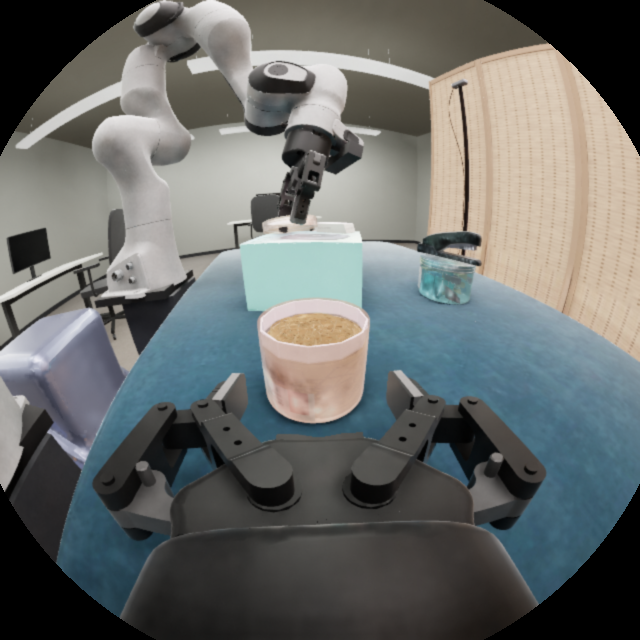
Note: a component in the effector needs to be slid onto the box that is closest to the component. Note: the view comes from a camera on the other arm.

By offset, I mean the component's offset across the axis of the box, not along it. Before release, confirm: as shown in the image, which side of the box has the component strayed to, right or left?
Left

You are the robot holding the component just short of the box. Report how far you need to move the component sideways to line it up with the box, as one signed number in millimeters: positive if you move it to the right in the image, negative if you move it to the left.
+28 mm

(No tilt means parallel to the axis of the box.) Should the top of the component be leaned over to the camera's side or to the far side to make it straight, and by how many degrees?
To the camera's side, 11 degrees.

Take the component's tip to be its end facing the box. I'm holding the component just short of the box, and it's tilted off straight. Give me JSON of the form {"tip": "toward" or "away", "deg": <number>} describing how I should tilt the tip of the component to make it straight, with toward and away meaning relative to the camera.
{"tip": "away", "deg": 11}

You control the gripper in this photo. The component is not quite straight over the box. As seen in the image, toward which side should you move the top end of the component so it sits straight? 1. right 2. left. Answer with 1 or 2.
1

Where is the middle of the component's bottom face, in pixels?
(290, 229)

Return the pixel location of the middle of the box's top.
(308, 234)

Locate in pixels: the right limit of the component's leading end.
(317, 226)

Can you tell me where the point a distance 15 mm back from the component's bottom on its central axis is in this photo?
(289, 220)

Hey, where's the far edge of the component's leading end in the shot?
(291, 232)

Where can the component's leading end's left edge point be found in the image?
(263, 233)

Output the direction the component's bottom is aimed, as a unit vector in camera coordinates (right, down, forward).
[0.11, 0.96, 0.25]

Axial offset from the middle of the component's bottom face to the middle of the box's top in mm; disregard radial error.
10 mm

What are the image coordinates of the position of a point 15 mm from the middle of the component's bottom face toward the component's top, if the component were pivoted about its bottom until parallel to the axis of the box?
(290, 219)

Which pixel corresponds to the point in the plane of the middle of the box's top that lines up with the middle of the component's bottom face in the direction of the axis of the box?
(290, 236)

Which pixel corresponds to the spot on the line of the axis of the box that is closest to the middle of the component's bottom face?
(308, 228)
